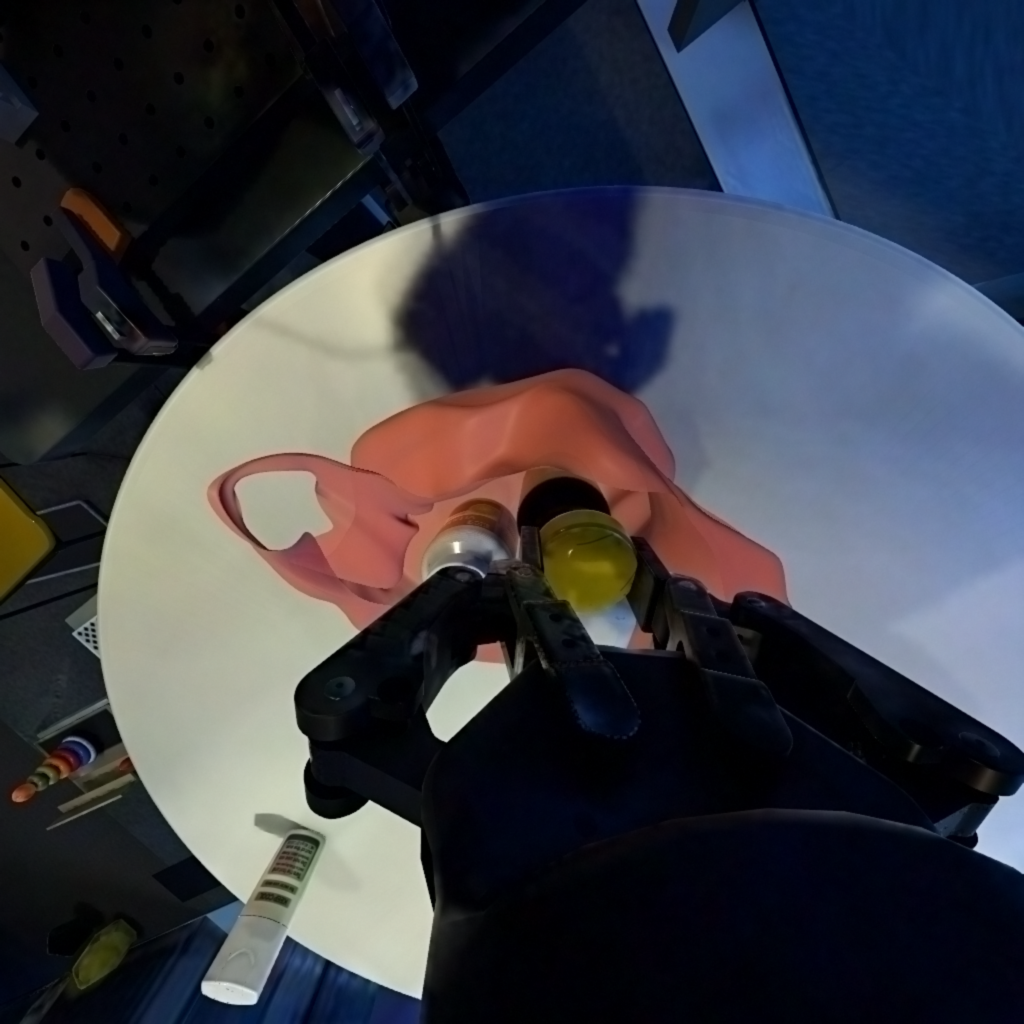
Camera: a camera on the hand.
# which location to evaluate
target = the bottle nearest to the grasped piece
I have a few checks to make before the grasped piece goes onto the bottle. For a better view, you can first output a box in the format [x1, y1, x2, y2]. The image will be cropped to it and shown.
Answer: [520, 460, 690, 630]
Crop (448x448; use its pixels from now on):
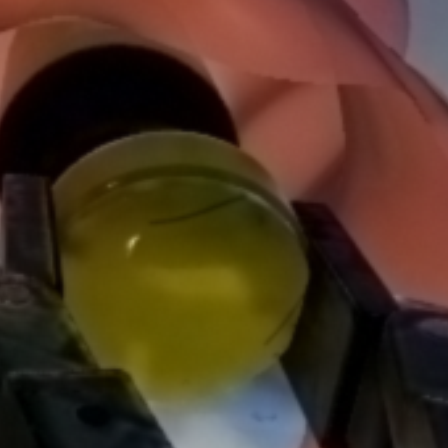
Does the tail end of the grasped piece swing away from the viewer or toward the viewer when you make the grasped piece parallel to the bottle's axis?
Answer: Toward
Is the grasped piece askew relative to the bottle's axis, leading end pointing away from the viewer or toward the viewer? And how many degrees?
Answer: 11° toward
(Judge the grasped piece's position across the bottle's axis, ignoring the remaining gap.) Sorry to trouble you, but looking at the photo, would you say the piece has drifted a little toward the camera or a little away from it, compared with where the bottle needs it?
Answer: toward
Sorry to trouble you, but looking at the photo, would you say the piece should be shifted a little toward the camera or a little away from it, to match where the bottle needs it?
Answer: away
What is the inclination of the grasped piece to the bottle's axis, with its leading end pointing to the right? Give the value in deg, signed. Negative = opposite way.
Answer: 0
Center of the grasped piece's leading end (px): (161, 244)
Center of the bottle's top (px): (122, 216)
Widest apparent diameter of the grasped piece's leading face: 260 px
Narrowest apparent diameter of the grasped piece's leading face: 212 px
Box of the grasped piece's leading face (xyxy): [32, 131, 291, 344]
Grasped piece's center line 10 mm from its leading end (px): (169, 282)
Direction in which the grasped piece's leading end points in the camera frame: [0.03, -0.48, 0.88]
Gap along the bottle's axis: 22.8 mm
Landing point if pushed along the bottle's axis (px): (148, 190)
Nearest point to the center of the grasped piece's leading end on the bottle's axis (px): (131, 272)
